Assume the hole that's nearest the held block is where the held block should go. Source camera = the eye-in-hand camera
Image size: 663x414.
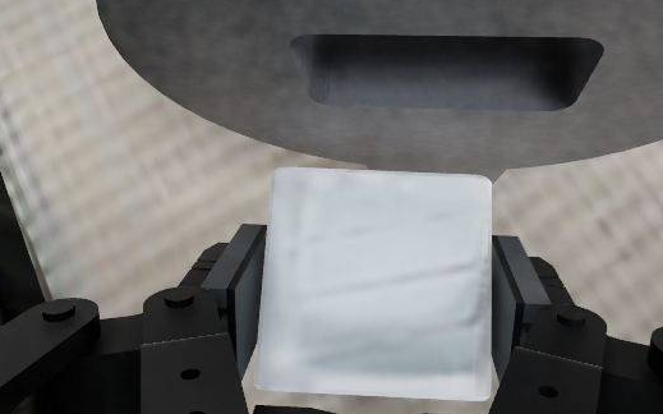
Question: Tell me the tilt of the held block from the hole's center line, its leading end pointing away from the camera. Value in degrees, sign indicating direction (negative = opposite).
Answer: -3
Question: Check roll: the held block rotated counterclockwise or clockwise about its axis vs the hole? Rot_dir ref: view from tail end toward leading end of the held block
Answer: clockwise
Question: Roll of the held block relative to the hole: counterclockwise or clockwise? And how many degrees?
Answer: 4° clockwise
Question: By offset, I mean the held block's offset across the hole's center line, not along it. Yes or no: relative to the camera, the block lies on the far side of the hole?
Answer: Yes
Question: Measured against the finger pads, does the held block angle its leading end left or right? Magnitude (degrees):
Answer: 0°
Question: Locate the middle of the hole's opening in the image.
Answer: (441, 76)
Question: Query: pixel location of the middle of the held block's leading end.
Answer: (381, 182)
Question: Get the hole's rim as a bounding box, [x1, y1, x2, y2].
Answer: [282, 33, 612, 111]
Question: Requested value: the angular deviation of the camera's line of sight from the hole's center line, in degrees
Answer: 64
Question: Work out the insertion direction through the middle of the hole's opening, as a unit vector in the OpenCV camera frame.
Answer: [0.05, -0.96, 0.28]
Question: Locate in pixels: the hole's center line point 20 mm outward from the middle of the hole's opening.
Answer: (438, 172)
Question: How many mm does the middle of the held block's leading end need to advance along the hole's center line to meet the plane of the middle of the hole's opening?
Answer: 11.9 mm
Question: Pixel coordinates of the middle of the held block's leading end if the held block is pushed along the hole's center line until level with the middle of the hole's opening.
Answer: (384, 137)
